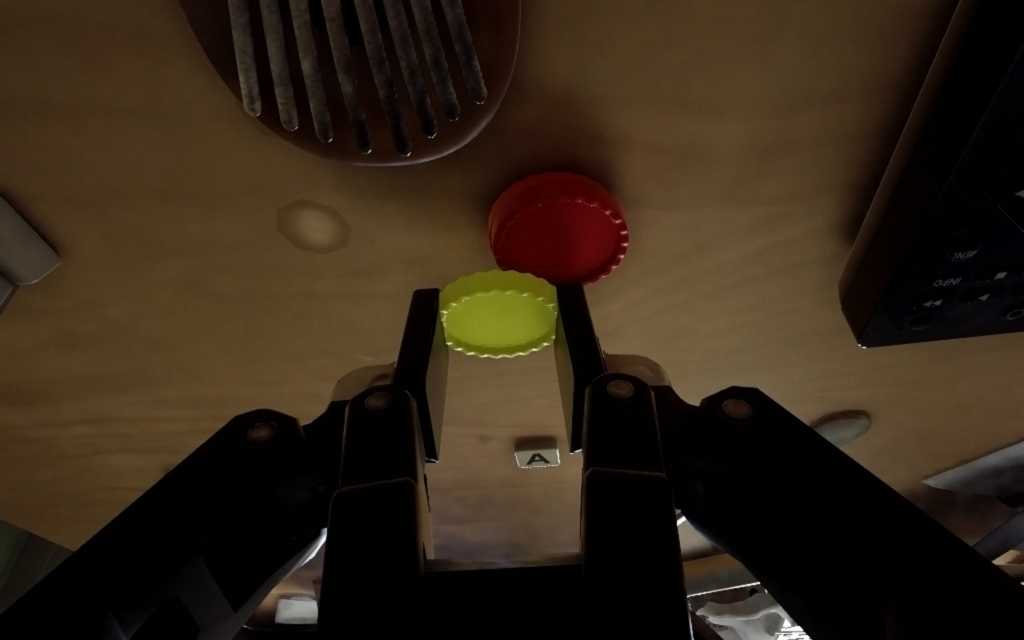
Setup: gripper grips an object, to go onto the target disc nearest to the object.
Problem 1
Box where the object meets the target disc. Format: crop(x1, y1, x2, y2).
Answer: crop(340, 100, 720, 480)
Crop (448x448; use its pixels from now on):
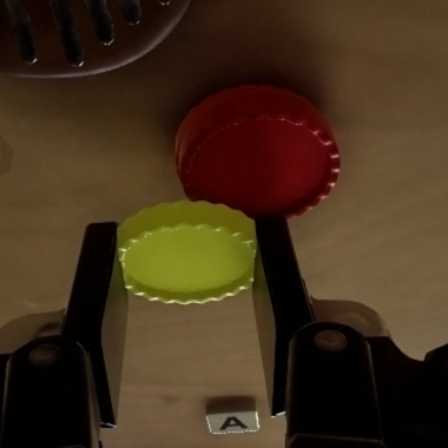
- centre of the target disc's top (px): (259, 175)
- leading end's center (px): (187, 244)
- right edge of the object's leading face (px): (263, 239)
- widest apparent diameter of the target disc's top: 162 px
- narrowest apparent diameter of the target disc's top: 114 px
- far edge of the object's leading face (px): (192, 281)
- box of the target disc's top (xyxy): [179, 112, 341, 226]
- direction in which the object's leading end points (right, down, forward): [-0.04, -0.85, 0.52]

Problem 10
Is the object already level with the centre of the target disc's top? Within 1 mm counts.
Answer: no
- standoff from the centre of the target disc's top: 5.0 mm
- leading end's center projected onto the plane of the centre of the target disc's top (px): (187, 225)

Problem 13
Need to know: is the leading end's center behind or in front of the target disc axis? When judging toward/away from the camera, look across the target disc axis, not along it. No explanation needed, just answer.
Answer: behind

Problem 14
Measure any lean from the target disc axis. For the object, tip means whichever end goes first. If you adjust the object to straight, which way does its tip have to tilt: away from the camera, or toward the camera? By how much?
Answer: Away from the camera, 6 degrees

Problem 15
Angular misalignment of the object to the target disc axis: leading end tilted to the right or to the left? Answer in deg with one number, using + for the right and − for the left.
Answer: -1
